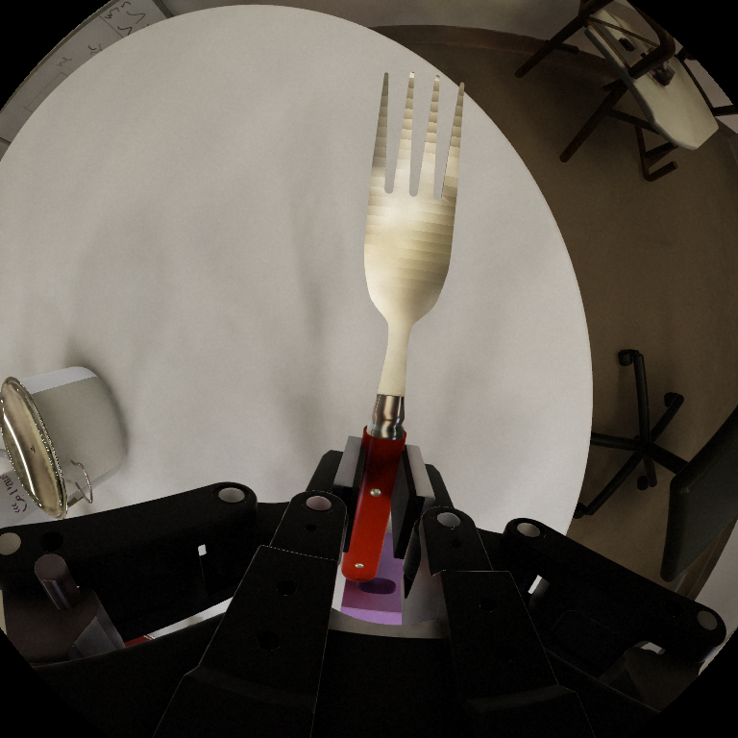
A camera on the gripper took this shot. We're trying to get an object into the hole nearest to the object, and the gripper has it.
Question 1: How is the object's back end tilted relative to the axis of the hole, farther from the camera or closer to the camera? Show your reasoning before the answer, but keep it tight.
If it were straight, the object would be seen about 41° from end-on
It's seen about 31° from end-on
Its back end leans 41 - 31 = 10° closer to the camera, so its leading end points farther from the camera
=> Closer
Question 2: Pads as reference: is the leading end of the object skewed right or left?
Right
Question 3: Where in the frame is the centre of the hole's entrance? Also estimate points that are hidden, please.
(376, 585)
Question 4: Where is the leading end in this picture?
(357, 578)
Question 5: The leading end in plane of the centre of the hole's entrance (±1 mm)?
Yes
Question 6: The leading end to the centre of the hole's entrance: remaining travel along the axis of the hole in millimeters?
0.5 mm
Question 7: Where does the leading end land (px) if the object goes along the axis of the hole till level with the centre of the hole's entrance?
(357, 579)
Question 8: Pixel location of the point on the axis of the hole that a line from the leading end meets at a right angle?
(376, 584)
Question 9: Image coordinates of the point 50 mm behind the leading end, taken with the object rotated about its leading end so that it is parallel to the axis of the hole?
(370, 501)
